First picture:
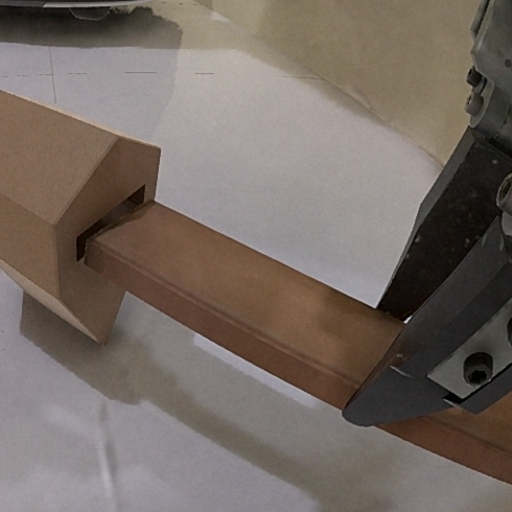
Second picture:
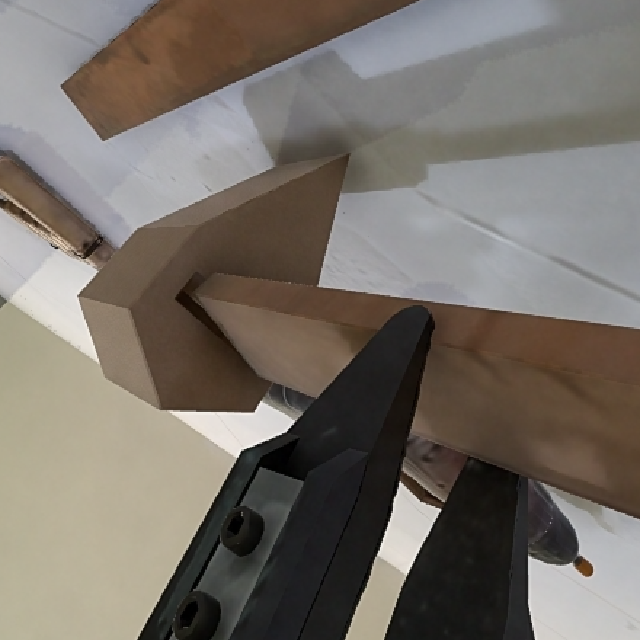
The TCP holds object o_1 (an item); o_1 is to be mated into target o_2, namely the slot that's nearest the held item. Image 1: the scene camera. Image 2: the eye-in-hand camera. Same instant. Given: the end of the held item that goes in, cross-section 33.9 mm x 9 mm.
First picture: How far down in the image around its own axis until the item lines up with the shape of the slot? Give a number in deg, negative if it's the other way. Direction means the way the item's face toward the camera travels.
+9
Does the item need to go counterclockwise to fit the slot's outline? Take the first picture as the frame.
Yes
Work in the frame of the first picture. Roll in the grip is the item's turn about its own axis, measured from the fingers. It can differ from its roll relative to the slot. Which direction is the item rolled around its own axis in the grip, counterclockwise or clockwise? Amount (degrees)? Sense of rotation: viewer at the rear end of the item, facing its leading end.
Clockwise, 9°
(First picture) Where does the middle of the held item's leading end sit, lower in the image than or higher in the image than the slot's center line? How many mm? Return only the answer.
Lower, 1.3 mm
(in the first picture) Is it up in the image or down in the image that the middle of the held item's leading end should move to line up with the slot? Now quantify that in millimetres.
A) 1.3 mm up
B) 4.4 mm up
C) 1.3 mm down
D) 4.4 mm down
A
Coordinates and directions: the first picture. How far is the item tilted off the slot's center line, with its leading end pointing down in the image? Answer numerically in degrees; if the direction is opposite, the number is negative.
-1
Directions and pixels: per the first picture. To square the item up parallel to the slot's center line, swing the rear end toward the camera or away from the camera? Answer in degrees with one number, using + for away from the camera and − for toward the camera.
+1
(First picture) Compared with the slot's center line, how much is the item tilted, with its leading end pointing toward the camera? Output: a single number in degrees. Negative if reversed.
-1
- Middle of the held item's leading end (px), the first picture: [117, 227]
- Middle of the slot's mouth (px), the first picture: [113, 220]
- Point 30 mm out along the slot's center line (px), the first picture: [197, 263]
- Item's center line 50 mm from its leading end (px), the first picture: [265, 306]
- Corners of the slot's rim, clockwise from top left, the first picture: [76, 237], [145, 183], [143, 206], [76, 262]
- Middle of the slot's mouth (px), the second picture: [226, 321]
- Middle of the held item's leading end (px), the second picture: [235, 325]
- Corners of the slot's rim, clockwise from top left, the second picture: [196, 270], [274, 341], [255, 369], [173, 298]
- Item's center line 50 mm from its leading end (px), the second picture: [342, 352]
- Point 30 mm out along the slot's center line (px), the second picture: [281, 333]
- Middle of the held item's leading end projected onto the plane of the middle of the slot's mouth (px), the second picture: [230, 324]
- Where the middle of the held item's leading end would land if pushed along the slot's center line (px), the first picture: [110, 223]
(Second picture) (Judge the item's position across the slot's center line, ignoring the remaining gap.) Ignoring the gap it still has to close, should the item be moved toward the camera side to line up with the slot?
Yes
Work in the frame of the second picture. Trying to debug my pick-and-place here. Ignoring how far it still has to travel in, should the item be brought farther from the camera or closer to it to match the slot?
Closer
